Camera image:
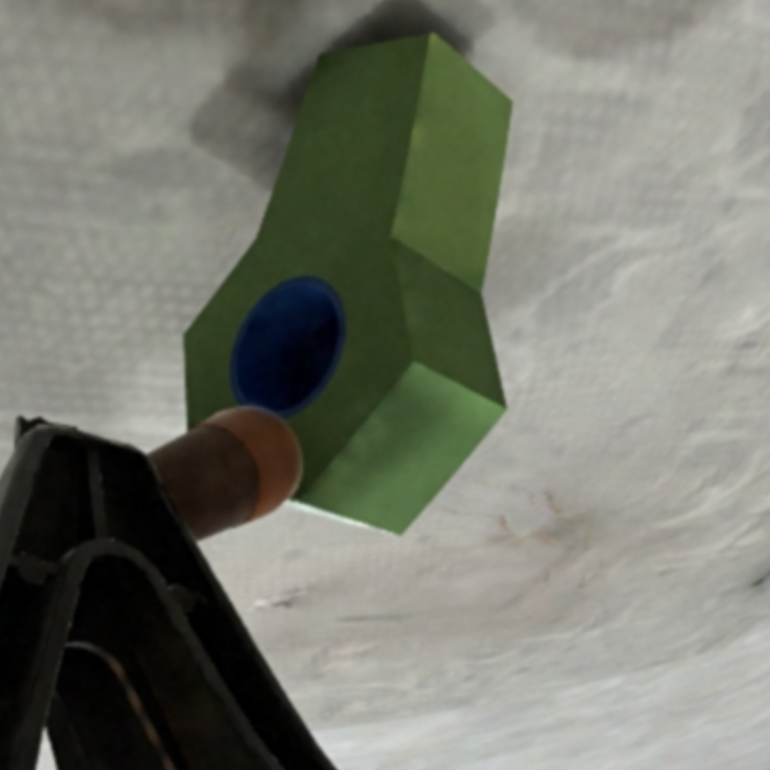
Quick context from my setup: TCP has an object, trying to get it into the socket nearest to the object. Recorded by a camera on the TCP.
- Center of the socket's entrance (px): x=285, y=347
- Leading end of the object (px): x=265, y=453
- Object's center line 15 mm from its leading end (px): x=190, y=489
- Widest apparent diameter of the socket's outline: 135 px
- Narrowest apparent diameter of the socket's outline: 91 px
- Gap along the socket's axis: 8.1 mm
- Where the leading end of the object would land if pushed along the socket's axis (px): x=307, y=469
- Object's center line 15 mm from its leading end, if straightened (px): x=176, y=418
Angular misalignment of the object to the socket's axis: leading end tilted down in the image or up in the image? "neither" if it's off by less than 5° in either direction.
Up
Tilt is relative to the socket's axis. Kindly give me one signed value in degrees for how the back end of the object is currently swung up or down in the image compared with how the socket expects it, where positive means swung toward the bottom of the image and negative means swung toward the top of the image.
+25°
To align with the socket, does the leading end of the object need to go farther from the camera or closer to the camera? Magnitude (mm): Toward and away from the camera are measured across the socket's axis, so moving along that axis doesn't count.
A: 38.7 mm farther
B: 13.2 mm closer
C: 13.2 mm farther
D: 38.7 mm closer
C
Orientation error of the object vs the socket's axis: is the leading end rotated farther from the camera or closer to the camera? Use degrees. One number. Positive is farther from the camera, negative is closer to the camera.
20
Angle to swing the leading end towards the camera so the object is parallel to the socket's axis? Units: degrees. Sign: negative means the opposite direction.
20
